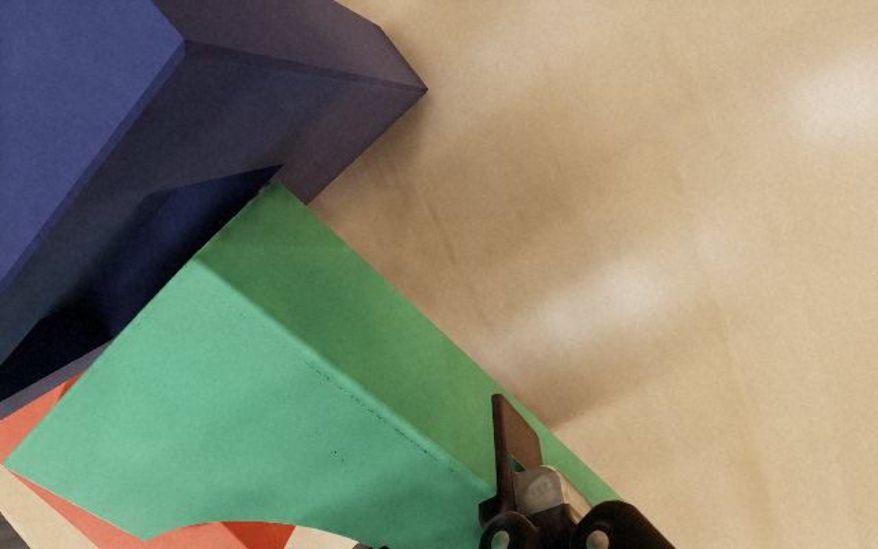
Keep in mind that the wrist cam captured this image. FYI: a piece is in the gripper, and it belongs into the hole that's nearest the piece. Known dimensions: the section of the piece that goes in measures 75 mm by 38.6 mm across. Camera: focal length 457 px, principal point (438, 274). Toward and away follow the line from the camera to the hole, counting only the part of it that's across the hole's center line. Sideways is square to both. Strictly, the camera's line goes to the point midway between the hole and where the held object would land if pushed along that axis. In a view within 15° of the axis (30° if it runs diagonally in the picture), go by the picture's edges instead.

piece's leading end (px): (139, 315)
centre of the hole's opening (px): (123, 291)
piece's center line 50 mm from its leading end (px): (315, 436)
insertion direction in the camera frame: [-0.64, -0.76, -0.16]
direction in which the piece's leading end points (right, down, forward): [-0.67, -0.65, -0.35]
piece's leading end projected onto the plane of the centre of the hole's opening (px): (120, 295)

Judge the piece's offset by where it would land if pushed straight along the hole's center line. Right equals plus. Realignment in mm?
1 mm

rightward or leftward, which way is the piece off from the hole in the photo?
leftward

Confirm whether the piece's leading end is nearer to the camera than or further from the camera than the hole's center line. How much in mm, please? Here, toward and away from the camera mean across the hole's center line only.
further, 2 mm

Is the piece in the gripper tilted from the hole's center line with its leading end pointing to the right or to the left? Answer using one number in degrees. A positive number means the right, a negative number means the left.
-10

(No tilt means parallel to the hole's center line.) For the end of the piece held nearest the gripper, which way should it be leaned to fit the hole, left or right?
left

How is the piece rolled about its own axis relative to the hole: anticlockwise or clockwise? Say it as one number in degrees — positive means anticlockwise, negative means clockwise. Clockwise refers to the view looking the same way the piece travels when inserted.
0

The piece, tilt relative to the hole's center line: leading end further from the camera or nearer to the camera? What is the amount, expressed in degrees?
nearer, 8°

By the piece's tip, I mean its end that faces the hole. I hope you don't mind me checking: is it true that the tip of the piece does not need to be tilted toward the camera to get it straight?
Yes
